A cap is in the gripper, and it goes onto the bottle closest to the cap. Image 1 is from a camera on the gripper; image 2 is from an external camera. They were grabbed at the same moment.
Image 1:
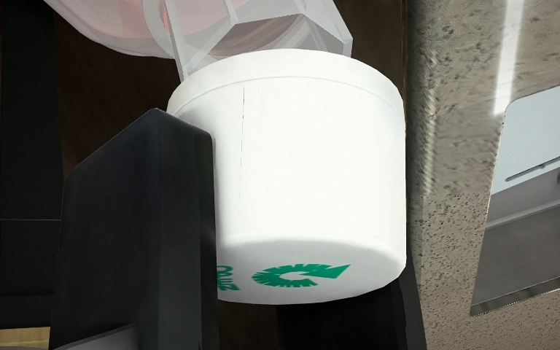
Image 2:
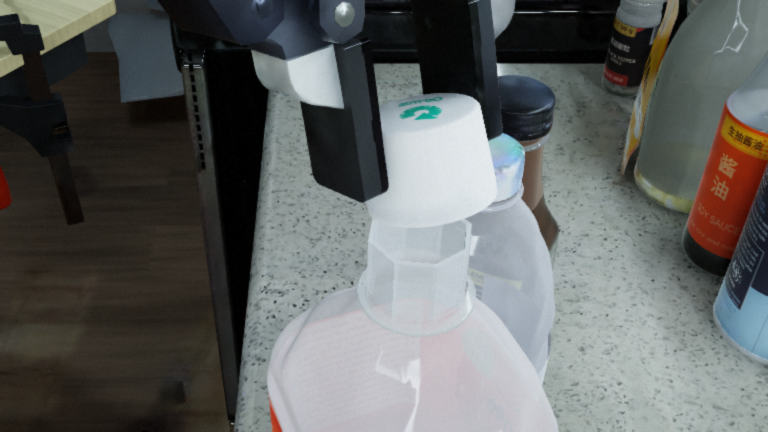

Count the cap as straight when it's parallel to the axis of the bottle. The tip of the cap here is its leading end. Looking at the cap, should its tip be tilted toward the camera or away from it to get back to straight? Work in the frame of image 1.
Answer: away
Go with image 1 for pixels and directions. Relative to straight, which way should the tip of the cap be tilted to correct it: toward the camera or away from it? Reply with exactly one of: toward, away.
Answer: away
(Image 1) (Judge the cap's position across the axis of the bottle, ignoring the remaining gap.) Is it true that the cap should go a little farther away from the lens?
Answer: Yes
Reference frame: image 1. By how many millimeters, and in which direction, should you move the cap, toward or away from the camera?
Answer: 2.3 mm away from the camera
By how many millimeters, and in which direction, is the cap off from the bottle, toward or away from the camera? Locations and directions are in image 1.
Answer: 2.3 mm toward the camera
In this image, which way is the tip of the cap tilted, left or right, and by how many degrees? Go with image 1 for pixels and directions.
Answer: Right, 17 degrees
